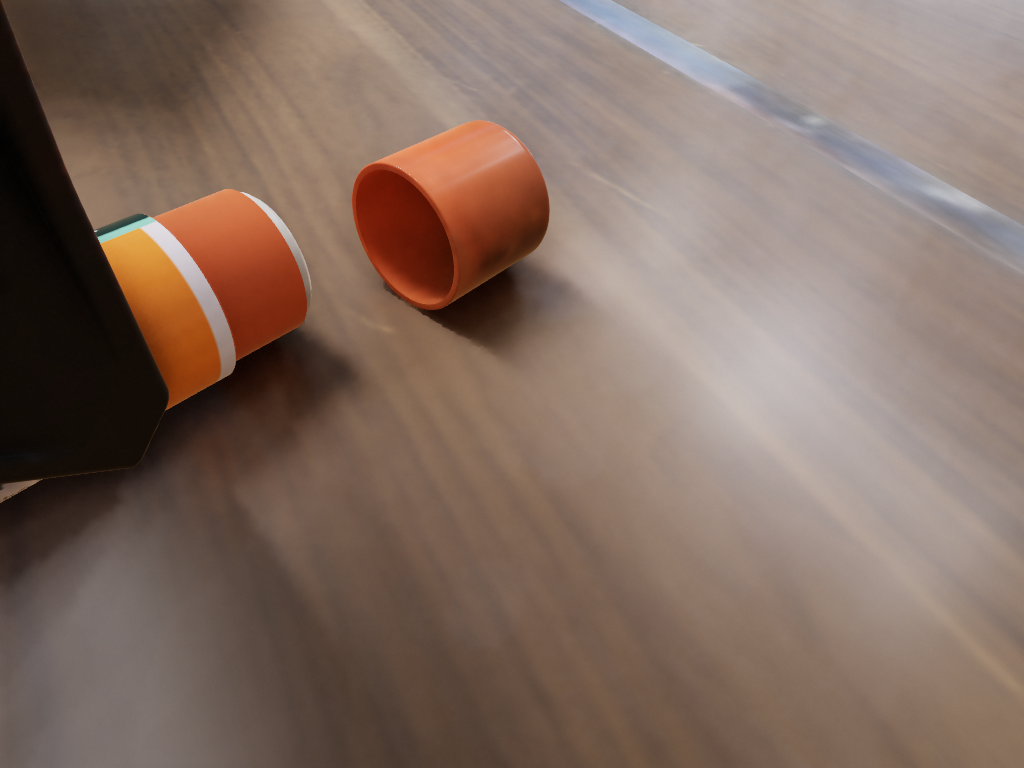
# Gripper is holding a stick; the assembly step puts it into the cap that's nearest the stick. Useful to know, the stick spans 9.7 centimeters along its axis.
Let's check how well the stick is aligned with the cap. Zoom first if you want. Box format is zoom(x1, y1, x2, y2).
zoom(80, 40, 520, 480)
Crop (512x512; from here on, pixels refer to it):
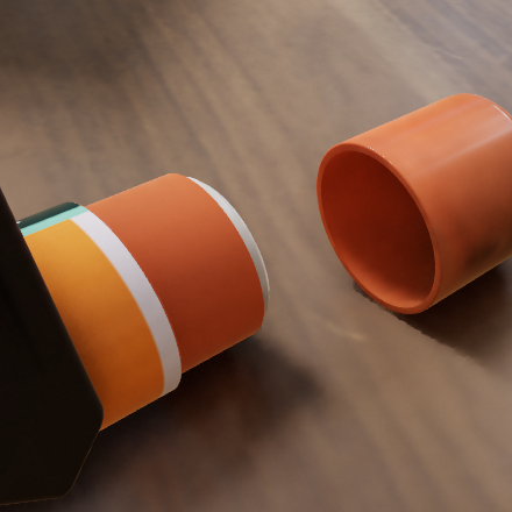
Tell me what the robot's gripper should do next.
Shift the stick 7.4 mm down in the image and 9.1 mm toward the camera. Then push it straight in.
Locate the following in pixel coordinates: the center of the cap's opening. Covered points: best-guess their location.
(375, 232)
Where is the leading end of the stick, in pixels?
(222, 251)
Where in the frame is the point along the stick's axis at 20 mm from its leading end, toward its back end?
(94, 311)
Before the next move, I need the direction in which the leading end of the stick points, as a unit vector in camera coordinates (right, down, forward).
[0.65, -0.49, 0.57]
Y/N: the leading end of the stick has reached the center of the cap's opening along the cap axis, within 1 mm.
no
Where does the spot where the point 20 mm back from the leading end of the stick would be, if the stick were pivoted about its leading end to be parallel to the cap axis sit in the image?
(94, 312)
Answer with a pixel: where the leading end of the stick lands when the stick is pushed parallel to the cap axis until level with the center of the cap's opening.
(324, 202)
